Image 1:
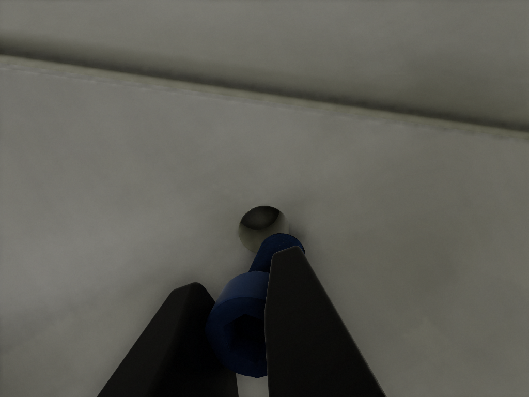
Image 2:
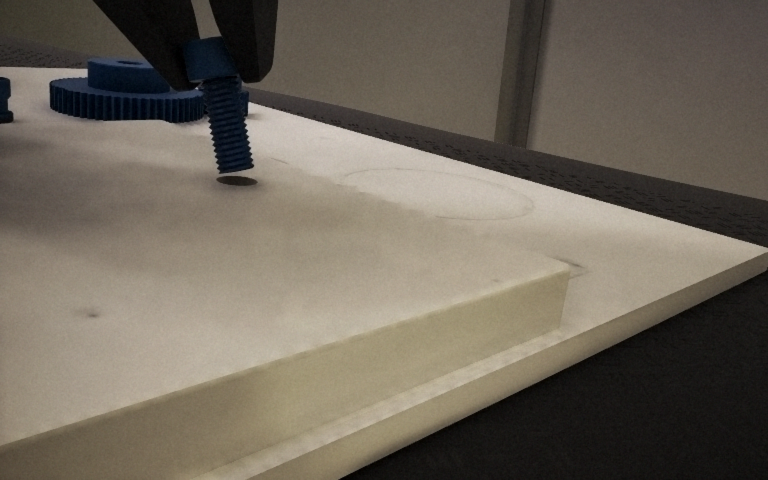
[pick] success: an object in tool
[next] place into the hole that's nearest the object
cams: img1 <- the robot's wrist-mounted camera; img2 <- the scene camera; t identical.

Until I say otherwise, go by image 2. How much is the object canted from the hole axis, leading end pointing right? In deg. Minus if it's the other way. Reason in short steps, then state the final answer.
Leading end at (236, 170)
20 mm back along its center line: (219, 78)
If it were straight, that would be at (241, 78)
The difference has a component of 22.4 px left
At about 4.79 px/mm, that's 22.4 / 4.79 = 4.7 mm
Its rear end leans asin(4.7 / 20) = 14° that way, so its leading end points right
Answer: 14
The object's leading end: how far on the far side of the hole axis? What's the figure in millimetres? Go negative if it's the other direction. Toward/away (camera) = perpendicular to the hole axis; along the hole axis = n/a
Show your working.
Image 2: leading end at (236, 170), hole at (237, 180)
Image 1: leading end at (282, 253), hole at (263, 230)
Let g be the gap along the axis, d the offset away from image 2's camera, and s the offset to the right in image 2
s ≈ -0.3 mm
In image 2 it looks 2.2 mm out along the axis: 0.97 g + 0.24 d = 2.2
In image 1 it looks 4.8 mm out along the axis: 0.34 g - 0.81 d - 0.48 s = 4.8
Solving: g = 3.3 mm, d = -4.3 mm
Answer: -4.3
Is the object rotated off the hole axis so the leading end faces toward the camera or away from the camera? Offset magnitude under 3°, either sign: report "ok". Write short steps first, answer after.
If it were straight, the object would be seen about 77° from end-on
It's seen about 86° from end-on
Its rear end leans 86 - 77 = 9° away from the camera, so its leading end points toward the camera
Answer: toward
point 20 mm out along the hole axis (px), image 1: (276, 273)
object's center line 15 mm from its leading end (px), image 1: (267, 292)
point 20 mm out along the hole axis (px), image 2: (241, 91)
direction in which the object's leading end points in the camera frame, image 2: [0.15, 0.97, 0.18]
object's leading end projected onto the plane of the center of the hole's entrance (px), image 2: (235, 185)
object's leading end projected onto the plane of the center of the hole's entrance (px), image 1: (280, 246)
